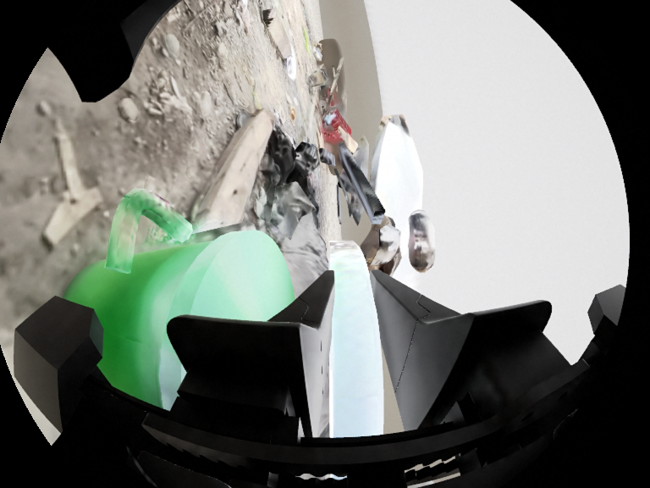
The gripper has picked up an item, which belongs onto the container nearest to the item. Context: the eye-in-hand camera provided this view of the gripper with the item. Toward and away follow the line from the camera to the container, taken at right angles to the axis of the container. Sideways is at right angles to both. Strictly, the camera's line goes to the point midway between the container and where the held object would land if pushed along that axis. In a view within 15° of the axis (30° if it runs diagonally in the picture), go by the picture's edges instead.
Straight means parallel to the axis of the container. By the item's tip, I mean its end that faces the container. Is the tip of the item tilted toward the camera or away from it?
toward
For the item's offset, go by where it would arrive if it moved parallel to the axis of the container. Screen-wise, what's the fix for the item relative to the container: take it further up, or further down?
Take it further up on the screen.
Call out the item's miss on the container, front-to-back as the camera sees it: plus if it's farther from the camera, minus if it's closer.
+23.9 mm
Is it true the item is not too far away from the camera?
No
